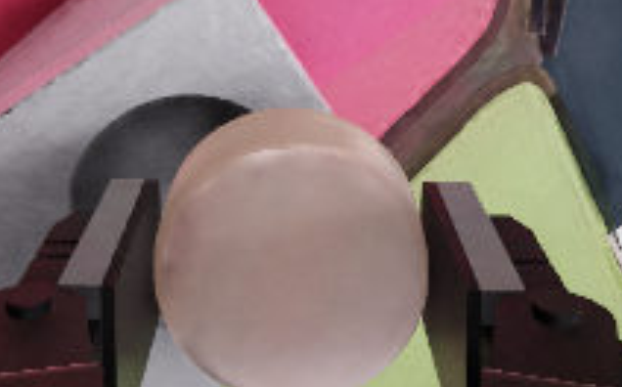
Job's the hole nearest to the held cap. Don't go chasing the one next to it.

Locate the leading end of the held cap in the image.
[290, 230]

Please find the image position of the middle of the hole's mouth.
[188, 213]

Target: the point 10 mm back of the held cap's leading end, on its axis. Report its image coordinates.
[290, 258]

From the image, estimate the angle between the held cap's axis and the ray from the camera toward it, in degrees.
24

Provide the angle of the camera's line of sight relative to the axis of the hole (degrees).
22

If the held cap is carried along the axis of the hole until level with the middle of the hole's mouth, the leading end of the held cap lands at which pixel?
[281, 196]

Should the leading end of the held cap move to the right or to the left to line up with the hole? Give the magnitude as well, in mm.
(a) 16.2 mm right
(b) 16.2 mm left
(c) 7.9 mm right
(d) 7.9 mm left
b

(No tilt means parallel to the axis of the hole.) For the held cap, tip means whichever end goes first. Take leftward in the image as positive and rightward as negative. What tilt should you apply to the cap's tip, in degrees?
7°

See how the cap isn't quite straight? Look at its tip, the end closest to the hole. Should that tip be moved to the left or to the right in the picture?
Left

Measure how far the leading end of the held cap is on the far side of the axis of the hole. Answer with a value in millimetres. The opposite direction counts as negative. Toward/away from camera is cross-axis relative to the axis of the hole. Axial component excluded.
-0.1
